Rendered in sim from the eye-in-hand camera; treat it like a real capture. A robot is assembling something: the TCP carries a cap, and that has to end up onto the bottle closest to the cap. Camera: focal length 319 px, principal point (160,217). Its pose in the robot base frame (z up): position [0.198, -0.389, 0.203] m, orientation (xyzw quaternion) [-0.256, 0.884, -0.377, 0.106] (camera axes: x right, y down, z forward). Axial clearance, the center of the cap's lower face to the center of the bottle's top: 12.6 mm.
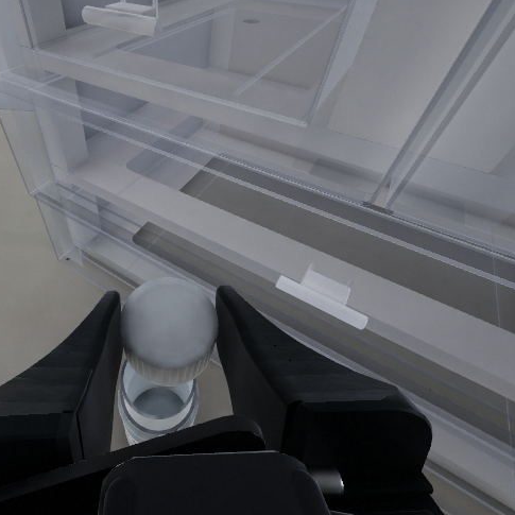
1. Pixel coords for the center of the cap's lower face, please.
(168,339)

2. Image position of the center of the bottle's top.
(158,376)

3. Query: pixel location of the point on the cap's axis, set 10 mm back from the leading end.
(168,327)

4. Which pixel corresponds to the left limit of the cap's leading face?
(123,337)

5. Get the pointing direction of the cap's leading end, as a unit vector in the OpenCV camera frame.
[0.00, 0.71, 0.70]

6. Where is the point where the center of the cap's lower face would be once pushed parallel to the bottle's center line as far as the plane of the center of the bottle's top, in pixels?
(167,352)

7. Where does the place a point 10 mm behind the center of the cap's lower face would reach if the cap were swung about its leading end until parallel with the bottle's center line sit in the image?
(168,327)

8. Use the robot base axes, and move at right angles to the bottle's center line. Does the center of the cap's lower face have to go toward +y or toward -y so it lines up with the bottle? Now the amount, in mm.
+y, 10 mm

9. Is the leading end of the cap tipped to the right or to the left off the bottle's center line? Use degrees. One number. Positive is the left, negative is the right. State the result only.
0

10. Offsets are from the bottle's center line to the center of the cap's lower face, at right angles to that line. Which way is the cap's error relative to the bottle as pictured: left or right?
Right

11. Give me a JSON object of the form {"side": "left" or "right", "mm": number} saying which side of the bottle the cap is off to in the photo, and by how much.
{"side": "right", "mm": 4}

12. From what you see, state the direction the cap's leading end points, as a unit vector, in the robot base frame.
[0.01, -0.01, -1.00]

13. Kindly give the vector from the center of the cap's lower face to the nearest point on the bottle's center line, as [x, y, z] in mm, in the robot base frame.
[-1.8, 10.1, 0.0]

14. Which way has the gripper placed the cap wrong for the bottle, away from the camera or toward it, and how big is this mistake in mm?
Away from the camera, 10 mm.

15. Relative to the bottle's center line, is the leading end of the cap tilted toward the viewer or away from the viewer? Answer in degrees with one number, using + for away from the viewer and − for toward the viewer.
+1

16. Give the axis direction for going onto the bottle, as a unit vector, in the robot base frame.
[0.00, 0.00, -1.00]
